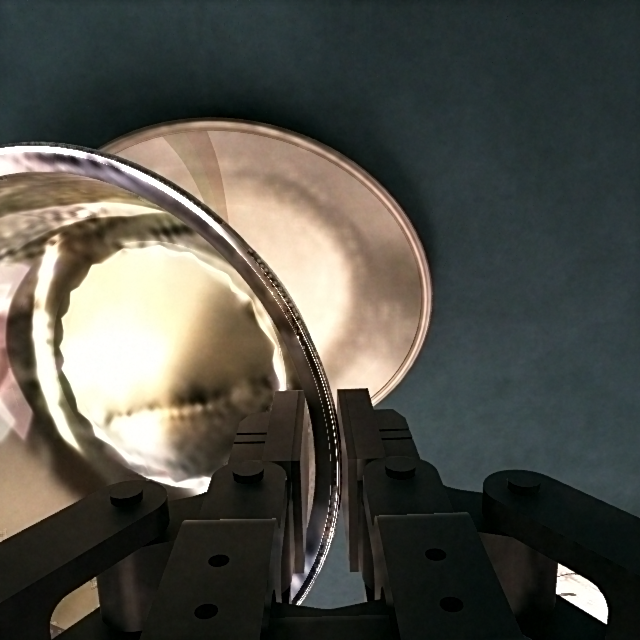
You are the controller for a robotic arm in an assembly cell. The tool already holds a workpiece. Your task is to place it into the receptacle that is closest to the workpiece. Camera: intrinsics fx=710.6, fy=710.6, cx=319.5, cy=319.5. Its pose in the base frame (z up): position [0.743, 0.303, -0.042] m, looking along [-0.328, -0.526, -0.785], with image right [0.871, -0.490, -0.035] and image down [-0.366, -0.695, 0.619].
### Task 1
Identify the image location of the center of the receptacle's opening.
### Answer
[232, 309]

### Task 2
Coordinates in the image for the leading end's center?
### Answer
[166, 368]

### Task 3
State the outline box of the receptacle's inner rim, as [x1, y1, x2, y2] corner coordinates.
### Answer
[42, 132, 421, 436]

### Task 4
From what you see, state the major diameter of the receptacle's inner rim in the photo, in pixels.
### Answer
384 px

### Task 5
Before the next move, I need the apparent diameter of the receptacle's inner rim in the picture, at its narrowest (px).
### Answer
301 px

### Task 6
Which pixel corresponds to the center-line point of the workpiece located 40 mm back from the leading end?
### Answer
[79, 426]

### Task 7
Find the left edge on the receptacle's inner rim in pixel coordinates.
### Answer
[40, 260]

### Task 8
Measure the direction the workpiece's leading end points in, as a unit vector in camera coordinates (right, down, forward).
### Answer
[0.31, -0.27, 0.91]

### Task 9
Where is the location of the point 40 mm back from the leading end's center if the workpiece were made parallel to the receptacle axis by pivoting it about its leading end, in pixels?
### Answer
[132, 480]

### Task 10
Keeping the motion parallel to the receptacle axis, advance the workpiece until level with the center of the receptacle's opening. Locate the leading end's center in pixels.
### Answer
[193, 279]

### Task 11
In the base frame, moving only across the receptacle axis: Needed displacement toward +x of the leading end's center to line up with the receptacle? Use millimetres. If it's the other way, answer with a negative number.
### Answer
4.4

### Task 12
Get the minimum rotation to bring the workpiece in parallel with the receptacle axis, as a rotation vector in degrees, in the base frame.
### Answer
[26, 4, 0]

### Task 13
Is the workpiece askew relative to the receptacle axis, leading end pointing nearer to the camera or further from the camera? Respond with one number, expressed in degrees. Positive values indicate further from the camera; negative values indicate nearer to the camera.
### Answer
16

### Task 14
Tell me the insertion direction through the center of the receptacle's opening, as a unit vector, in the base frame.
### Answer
[0.00, 0.00, -1.00]

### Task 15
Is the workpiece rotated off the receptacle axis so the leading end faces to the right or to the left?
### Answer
right

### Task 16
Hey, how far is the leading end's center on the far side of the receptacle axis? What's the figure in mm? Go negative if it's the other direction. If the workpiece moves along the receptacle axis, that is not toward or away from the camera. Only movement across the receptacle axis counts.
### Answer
-8.4

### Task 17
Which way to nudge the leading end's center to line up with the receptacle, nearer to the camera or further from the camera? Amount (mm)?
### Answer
further, 8.4 mm
